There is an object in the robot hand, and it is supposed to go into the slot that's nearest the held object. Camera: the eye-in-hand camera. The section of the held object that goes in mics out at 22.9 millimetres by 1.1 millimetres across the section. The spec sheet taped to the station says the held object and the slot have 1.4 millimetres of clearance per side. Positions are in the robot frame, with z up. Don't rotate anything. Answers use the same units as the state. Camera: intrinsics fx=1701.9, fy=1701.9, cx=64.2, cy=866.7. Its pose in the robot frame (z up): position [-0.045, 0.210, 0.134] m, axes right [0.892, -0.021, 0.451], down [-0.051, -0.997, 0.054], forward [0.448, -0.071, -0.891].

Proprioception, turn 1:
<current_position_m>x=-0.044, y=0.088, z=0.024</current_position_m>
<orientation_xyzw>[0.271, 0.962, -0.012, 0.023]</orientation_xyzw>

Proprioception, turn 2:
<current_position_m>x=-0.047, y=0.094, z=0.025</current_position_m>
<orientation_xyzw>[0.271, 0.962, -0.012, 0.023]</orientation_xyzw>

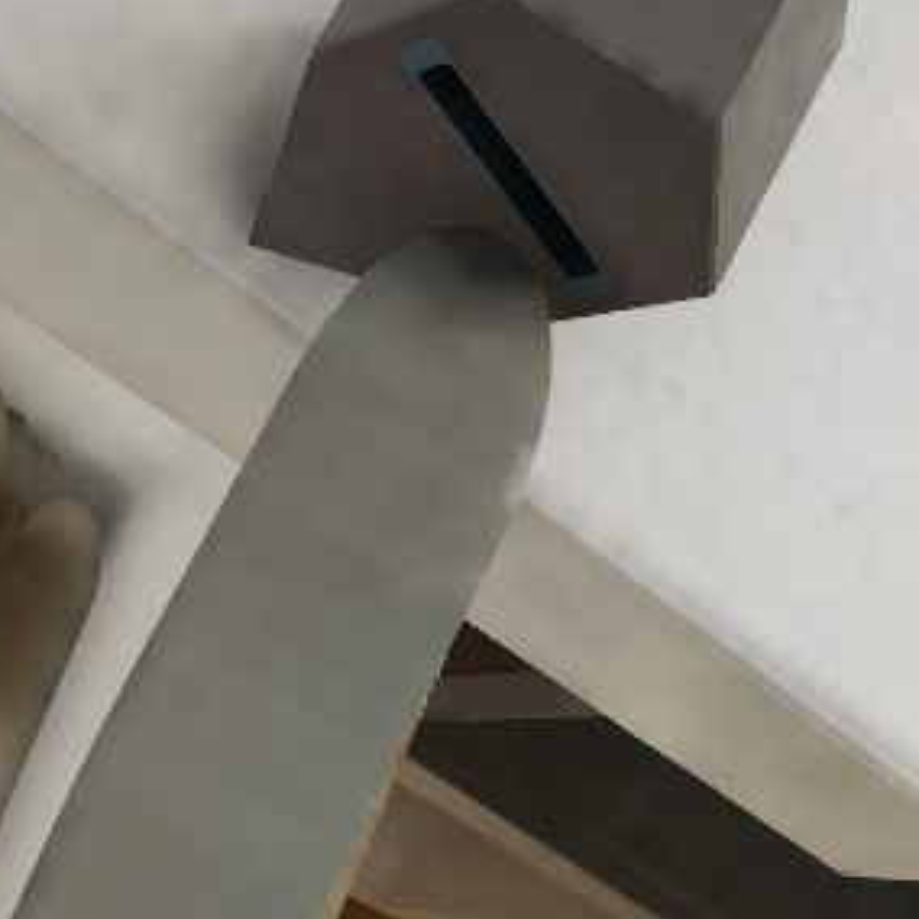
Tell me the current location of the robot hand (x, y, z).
x=-0.047, y=0.094, z=0.025
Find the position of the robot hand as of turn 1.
x=-0.044, y=0.088, z=0.024
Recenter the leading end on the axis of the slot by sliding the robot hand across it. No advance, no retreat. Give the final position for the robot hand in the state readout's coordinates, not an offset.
x=-0.049, y=0.095, z=0.024
